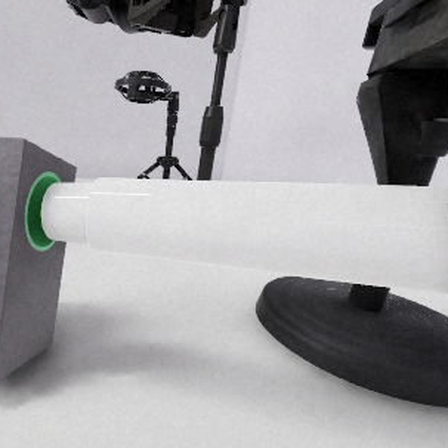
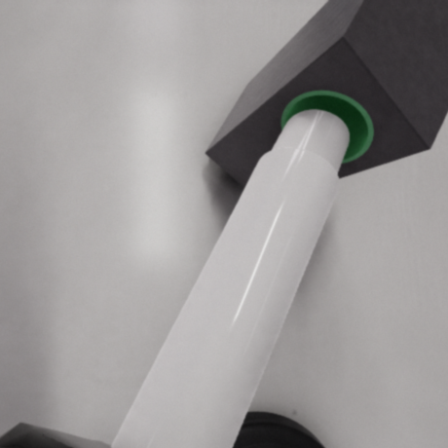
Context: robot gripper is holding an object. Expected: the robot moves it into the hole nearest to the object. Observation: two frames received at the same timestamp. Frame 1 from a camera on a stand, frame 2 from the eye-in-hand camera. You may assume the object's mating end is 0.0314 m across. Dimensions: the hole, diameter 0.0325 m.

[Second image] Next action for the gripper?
Tilt the object's rear end 3° to the left, pivoting on its leading end. Move the object 1.9 mm to the right and 1.7 mm further from the camera. Then slide it straight in.
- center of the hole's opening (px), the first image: [47, 212]
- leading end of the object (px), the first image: [53, 211]
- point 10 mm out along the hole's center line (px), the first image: [67, 214]
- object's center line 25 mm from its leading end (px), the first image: [107, 215]
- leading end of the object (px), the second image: [316, 135]
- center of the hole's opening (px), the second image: [323, 131]
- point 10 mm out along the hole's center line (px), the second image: [312, 151]
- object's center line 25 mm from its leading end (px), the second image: [292, 186]
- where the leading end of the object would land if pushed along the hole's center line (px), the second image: [320, 126]
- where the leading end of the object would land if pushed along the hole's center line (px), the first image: [44, 210]

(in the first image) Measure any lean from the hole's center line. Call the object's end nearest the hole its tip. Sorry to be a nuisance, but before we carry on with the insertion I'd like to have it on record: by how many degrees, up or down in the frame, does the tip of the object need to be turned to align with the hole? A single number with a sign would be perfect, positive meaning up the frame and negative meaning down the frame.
+3°
